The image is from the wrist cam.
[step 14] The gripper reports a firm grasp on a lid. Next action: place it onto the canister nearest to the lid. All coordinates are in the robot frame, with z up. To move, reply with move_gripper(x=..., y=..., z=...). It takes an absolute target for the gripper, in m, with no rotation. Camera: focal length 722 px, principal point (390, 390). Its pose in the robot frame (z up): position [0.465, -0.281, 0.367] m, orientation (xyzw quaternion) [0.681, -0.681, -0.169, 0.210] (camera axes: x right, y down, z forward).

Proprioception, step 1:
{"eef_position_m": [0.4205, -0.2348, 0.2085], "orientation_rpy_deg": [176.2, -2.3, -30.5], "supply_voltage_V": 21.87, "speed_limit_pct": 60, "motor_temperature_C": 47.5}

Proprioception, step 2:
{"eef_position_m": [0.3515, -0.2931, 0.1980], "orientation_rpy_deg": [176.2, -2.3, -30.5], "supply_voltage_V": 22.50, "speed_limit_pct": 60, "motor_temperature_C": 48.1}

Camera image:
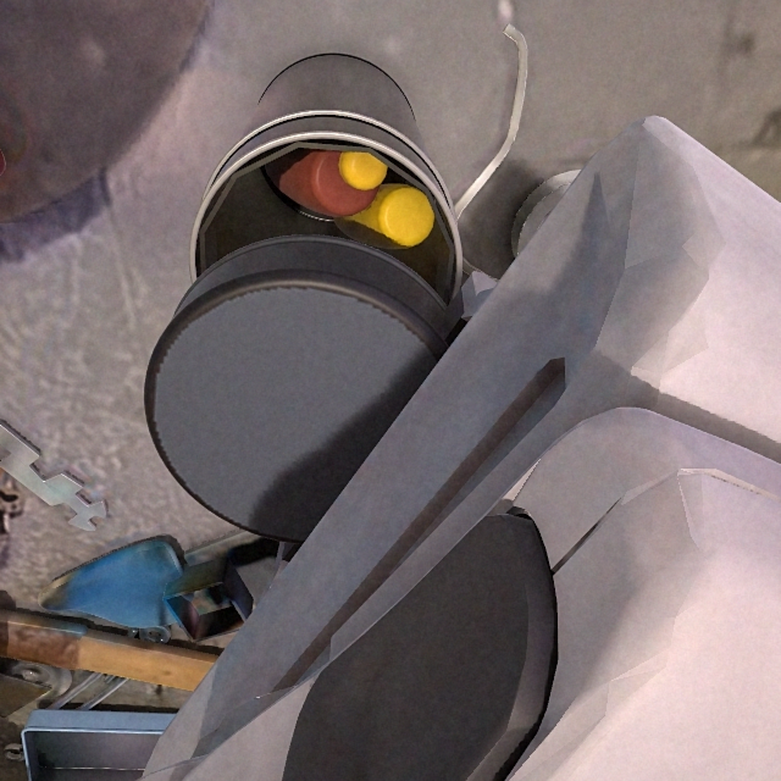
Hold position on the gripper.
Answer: move_gripper(x=0.3515, y=-0.2931, z=0.1980)

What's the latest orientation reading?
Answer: [176.2, -2.3, -30.5]

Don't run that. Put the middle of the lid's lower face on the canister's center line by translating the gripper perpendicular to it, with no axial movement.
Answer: move_gripper(x=0.3718, y=-0.2958, z=0.1980)
